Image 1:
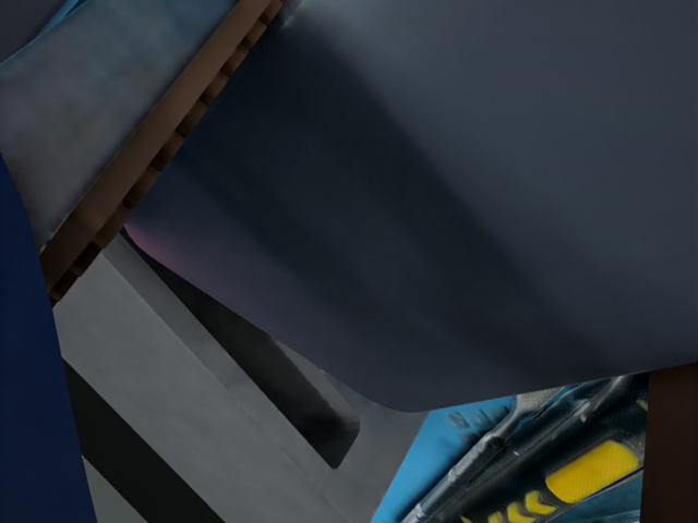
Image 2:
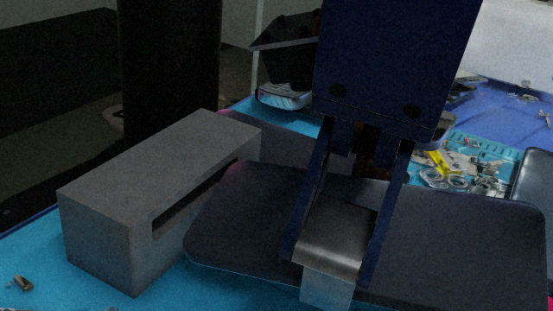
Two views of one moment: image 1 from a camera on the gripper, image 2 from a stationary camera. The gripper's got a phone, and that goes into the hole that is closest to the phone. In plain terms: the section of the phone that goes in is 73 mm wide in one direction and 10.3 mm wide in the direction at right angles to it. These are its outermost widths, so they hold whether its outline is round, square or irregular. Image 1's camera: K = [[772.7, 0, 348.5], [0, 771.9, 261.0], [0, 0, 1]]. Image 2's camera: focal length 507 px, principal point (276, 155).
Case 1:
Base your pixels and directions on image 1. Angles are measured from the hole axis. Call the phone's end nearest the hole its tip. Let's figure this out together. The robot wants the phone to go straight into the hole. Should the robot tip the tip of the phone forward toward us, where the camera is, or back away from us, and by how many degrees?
Forward toward us, 11 degrees.

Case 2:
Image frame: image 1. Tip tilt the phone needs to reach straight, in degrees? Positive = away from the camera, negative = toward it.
-11°

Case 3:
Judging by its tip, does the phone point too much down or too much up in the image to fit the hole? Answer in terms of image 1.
down

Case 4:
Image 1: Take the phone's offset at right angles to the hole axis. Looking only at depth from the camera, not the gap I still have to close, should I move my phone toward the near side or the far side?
Toward the near side.

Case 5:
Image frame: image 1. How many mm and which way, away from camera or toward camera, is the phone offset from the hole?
3 mm away from the camera.

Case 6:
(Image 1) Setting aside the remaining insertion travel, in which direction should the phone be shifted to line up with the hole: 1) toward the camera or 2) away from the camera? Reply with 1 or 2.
1

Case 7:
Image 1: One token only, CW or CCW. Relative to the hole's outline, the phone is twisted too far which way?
CCW
